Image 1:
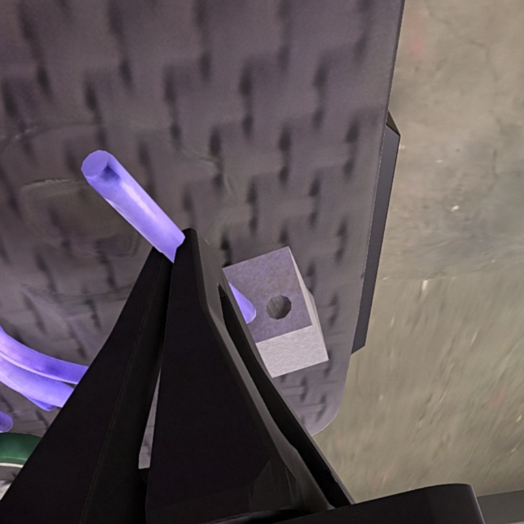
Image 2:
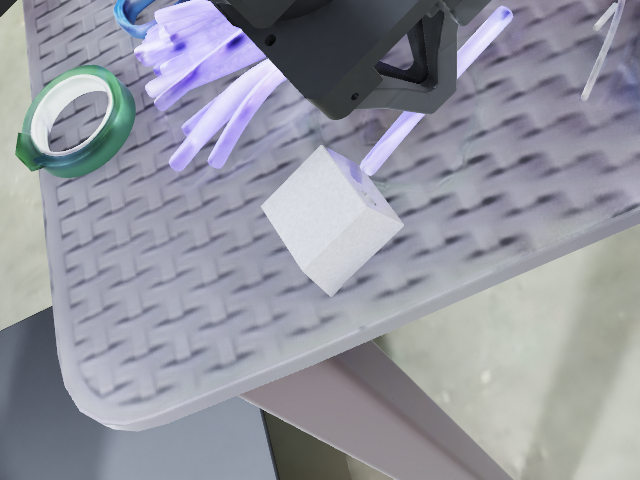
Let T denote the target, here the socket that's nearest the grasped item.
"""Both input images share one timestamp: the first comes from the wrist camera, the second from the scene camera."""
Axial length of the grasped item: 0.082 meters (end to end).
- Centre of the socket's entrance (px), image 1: x=278, y=307
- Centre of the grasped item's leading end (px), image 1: x=247, y=315
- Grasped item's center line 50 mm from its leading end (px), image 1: x=171, y=239
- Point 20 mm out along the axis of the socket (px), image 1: x=264, y=281
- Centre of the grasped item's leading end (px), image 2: x=363, y=172
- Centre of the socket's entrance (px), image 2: x=369, y=198
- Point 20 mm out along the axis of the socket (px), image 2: x=405, y=162
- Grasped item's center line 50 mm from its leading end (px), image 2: x=450, y=74
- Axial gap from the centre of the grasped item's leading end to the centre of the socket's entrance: 5 mm
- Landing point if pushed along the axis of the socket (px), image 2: x=355, y=181
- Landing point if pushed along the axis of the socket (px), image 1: x=251, y=320
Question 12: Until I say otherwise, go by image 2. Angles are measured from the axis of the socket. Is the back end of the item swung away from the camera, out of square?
Yes
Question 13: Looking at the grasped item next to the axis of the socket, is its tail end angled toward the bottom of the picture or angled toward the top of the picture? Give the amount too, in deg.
Up, 4°
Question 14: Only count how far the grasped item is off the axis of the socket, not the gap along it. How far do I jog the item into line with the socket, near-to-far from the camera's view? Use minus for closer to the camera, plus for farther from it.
-4 mm
